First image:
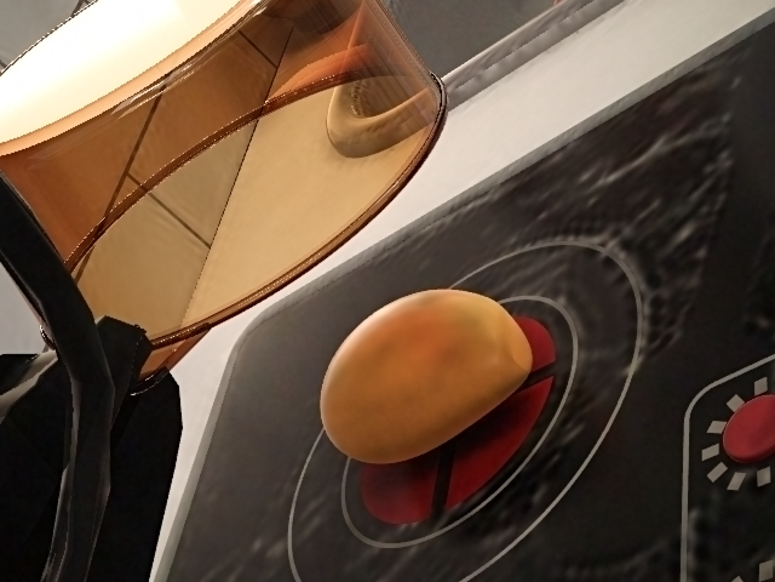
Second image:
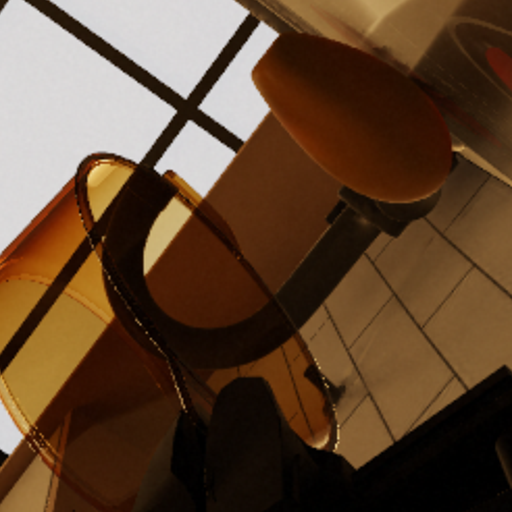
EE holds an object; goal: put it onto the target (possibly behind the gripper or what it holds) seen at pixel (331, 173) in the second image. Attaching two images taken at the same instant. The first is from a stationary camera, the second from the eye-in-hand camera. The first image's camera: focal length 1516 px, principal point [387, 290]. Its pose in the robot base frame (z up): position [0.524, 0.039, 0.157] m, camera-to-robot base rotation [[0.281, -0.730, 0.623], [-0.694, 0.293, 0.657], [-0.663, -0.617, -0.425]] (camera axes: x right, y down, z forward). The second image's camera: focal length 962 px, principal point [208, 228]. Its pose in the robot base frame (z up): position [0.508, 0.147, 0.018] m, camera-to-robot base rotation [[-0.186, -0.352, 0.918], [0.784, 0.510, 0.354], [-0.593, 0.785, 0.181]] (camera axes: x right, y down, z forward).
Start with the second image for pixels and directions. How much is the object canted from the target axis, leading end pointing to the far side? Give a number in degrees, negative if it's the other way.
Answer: -4
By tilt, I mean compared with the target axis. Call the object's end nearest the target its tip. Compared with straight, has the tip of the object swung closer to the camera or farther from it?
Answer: closer
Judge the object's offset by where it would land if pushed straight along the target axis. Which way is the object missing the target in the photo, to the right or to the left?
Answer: It's missing it to the left.
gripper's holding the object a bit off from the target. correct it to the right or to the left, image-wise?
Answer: to the right
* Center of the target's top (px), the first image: [366, 341]
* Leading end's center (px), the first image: [242, 206]
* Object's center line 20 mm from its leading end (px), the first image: [182, 116]
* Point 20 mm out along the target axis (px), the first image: [294, 277]
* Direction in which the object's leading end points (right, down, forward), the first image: [0.48, 0.76, 0.43]
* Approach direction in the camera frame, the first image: [0.66, 0.62, 0.42]
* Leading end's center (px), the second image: [216, 296]
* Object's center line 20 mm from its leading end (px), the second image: [151, 349]
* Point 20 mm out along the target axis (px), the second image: [275, 245]
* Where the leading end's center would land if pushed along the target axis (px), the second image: [319, 164]
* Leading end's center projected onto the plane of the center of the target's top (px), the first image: [379, 331]
